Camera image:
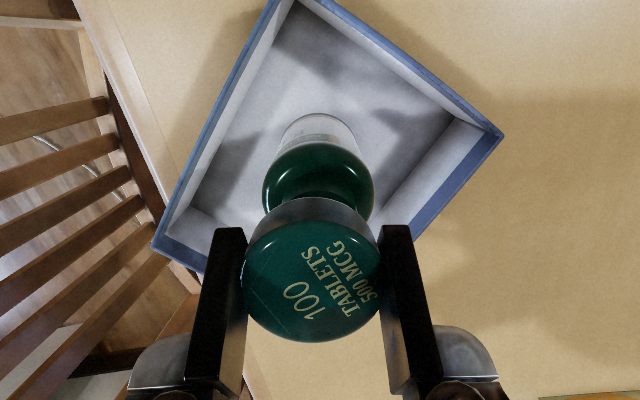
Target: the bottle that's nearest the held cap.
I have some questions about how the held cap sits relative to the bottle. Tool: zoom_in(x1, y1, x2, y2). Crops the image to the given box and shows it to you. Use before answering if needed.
zoom_in(200, 50, 440, 290)
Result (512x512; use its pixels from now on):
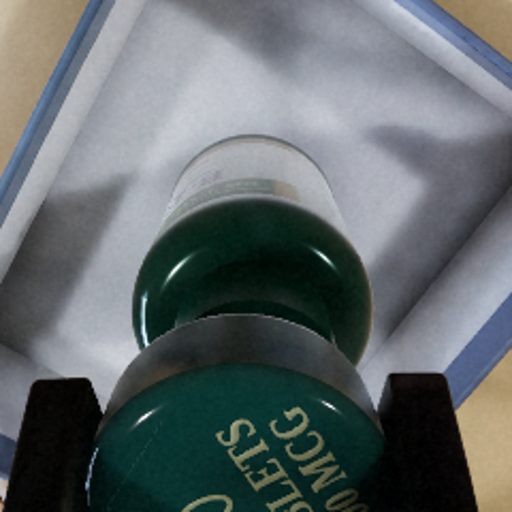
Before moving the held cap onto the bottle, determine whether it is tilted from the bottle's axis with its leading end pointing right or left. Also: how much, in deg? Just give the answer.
1° left
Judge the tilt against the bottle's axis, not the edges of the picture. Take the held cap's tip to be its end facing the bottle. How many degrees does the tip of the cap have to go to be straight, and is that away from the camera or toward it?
2°, toward the camera
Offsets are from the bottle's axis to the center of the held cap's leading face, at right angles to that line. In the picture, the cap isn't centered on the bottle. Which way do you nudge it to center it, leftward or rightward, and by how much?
Rightward, 2 mm
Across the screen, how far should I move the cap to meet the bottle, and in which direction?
2 mm to the right
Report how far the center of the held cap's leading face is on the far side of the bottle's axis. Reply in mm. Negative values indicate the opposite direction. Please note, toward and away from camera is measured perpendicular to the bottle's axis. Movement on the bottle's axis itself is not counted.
-2
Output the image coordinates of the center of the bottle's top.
(252, 381)
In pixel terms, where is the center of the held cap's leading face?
(240, 435)
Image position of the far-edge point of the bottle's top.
(251, 455)
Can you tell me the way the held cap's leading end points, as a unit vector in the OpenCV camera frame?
[-0.02, -0.39, 0.92]
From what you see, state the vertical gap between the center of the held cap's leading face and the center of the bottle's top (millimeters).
19
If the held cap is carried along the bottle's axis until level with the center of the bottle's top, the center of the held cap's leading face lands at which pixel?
(242, 372)
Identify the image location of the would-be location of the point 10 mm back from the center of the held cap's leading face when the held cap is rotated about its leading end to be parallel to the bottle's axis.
(239, 478)
